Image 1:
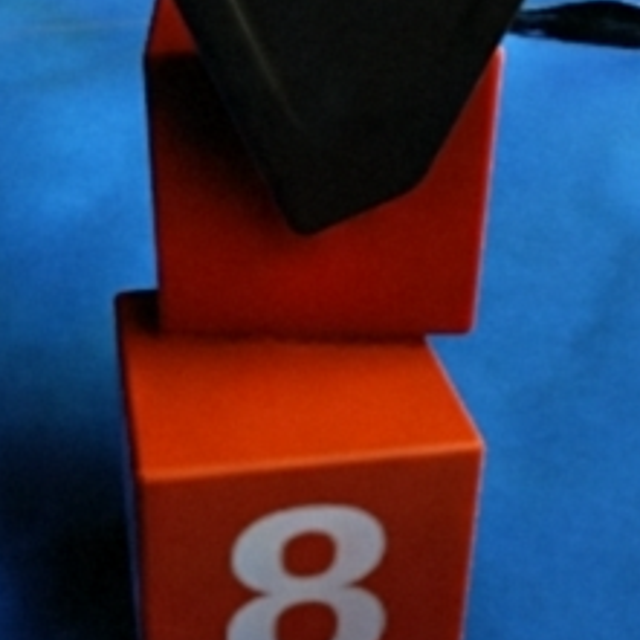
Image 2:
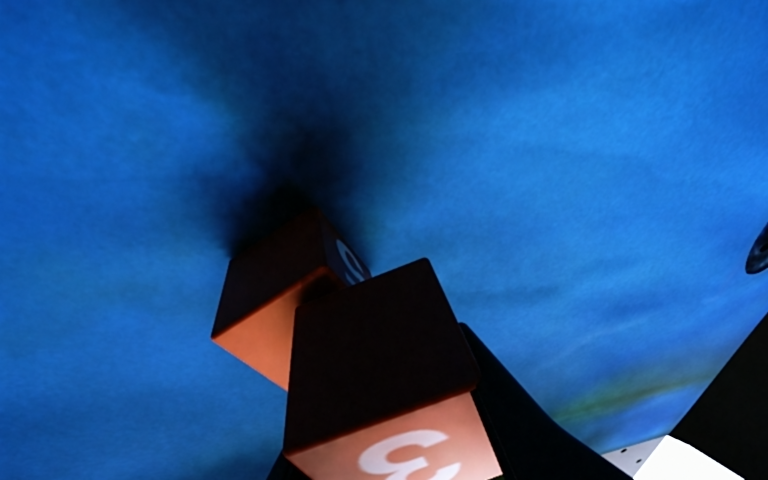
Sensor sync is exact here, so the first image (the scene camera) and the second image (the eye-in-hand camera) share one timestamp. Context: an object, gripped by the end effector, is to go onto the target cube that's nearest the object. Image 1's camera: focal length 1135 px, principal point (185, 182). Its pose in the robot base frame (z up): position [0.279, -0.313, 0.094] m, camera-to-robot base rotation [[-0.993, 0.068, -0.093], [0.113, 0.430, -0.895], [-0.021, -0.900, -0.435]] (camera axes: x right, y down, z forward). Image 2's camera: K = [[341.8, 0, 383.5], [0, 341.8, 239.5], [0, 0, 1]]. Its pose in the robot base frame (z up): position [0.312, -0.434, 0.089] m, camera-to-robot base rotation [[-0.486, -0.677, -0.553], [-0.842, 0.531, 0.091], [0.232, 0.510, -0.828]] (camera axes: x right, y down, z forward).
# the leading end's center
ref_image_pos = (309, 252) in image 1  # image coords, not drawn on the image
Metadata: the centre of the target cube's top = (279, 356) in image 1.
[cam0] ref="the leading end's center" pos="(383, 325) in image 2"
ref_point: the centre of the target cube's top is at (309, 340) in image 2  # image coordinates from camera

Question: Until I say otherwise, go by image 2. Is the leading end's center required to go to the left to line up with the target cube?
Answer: Yes
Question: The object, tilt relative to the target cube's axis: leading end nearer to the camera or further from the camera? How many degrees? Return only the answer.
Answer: 0°
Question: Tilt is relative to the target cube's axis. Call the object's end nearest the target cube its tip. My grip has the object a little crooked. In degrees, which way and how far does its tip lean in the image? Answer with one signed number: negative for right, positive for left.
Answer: -5°
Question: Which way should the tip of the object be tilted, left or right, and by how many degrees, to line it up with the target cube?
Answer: Left, 5 degrees
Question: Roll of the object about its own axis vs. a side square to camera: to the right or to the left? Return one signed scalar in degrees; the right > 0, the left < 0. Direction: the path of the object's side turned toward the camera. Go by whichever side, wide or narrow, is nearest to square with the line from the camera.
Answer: -12
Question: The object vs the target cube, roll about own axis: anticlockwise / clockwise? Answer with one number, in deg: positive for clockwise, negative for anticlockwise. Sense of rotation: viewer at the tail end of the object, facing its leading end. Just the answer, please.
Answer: +10
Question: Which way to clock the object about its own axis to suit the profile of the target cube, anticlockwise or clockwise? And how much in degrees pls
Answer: 10° anticlockwise
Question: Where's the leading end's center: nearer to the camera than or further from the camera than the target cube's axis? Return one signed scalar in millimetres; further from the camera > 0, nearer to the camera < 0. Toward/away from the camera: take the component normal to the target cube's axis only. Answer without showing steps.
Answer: -1.3
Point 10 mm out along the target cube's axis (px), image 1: (281, 264)
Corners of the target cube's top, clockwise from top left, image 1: (111, 287), (391, 265), (490, 444), (131, 477)
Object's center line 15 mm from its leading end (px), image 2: (395, 382)
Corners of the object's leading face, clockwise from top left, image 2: (293, 305), (426, 253), (458, 342), (349, 382)
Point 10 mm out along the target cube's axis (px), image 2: (311, 377)
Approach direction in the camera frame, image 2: [-0.23, -0.51, 0.83]
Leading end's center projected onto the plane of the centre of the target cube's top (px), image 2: (381, 319)
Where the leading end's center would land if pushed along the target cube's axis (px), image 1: (309, 267)
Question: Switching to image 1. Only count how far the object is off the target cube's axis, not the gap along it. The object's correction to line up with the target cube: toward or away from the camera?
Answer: Toward
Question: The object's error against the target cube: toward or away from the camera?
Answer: Away
